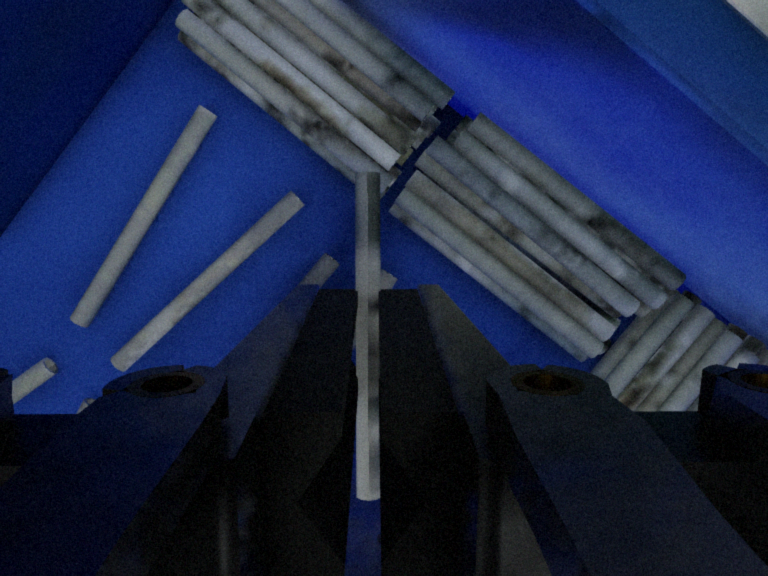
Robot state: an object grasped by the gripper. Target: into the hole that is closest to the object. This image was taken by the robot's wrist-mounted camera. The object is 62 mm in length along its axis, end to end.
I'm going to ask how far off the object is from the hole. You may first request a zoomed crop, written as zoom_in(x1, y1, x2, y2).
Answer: zoom_in(220, 316, 480, 576)
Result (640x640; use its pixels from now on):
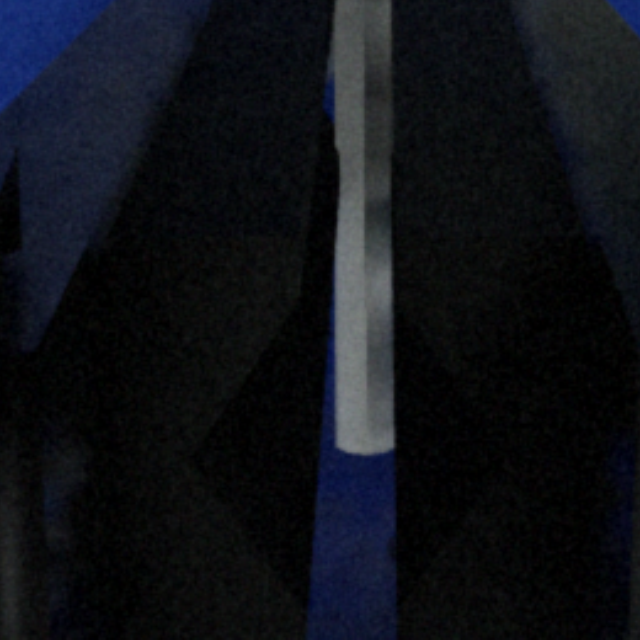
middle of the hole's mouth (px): (433, 545)
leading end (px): (366, 443)
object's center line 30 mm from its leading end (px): (363, 61)
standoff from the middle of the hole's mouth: 6.4 mm
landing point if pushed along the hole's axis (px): (369, 521)
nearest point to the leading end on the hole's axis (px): (431, 464)
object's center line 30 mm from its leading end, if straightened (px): (353, 65)
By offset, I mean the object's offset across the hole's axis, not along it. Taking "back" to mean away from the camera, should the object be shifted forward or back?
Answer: forward
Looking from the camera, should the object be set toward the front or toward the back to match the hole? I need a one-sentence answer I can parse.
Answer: It should be set toward the front.
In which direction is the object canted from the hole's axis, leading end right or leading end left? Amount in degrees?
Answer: left, 1°
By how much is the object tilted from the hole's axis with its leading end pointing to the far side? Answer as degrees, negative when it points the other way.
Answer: -4
